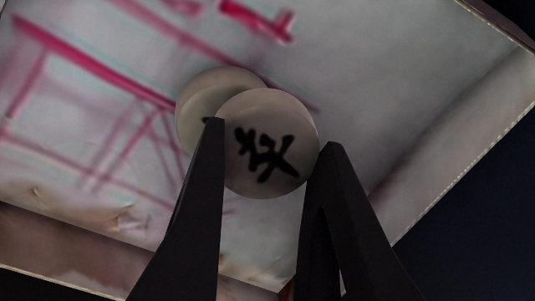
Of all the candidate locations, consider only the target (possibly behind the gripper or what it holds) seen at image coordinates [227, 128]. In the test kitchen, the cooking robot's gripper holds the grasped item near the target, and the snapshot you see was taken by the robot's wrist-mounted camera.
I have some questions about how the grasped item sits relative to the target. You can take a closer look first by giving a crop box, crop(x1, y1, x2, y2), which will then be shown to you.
crop(150, 0, 450, 300)
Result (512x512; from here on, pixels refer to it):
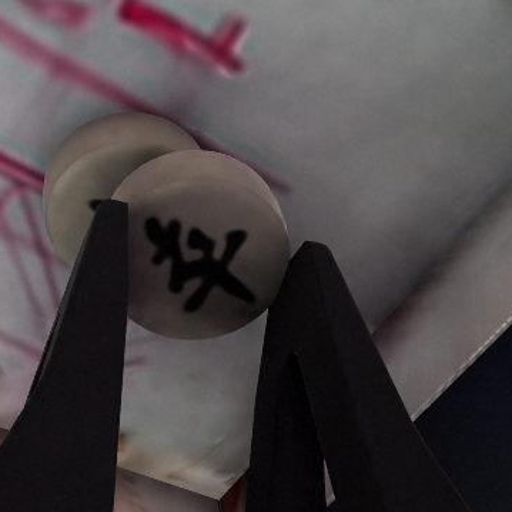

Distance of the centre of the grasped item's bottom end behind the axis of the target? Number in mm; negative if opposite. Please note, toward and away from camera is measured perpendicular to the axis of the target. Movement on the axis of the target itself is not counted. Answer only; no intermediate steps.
-1

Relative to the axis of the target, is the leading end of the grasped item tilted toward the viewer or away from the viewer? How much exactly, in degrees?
Away, 7 degrees

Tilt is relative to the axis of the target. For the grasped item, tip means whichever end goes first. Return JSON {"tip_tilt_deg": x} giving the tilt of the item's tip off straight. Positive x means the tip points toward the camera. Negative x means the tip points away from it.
{"tip_tilt_deg": -7}

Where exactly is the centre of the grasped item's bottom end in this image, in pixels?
(191, 229)

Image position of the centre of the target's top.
(132, 219)

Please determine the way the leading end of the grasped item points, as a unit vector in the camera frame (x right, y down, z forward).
[-0.11, -0.50, 0.86]

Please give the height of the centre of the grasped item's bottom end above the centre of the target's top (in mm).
6 mm

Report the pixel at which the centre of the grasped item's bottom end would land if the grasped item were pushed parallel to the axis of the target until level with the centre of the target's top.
(186, 206)
